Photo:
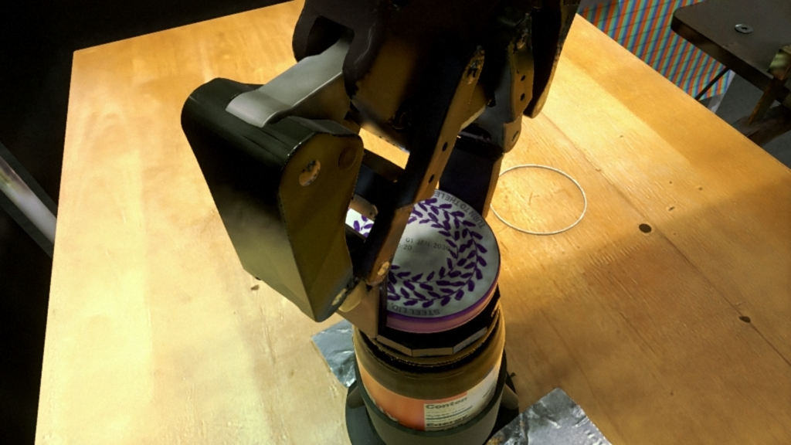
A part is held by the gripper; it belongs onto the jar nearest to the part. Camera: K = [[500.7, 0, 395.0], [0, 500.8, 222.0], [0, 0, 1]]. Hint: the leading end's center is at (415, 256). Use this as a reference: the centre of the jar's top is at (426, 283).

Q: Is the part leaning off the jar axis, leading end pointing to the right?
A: no

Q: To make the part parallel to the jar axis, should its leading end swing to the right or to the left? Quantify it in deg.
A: right, 10 degrees

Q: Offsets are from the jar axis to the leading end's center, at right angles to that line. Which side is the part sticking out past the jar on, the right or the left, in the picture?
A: left

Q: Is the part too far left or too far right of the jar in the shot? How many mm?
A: Left, 4.0 mm

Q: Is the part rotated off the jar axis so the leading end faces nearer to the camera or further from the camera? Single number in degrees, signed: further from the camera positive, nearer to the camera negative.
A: 2

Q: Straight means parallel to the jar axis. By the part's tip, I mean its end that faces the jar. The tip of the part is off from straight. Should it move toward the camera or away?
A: toward

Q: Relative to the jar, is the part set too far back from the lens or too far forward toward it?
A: Too far back from the lens, 2.5 mm.

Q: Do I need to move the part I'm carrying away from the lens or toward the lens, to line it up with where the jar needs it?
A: I need to move it toward the lens.

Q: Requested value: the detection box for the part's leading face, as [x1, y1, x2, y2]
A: [331, 195, 498, 333]

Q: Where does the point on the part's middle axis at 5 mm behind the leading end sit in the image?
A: (417, 249)

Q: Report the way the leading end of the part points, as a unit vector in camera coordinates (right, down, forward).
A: [-0.11, 0.63, 0.77]

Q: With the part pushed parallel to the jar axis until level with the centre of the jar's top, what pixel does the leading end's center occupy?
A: (416, 279)
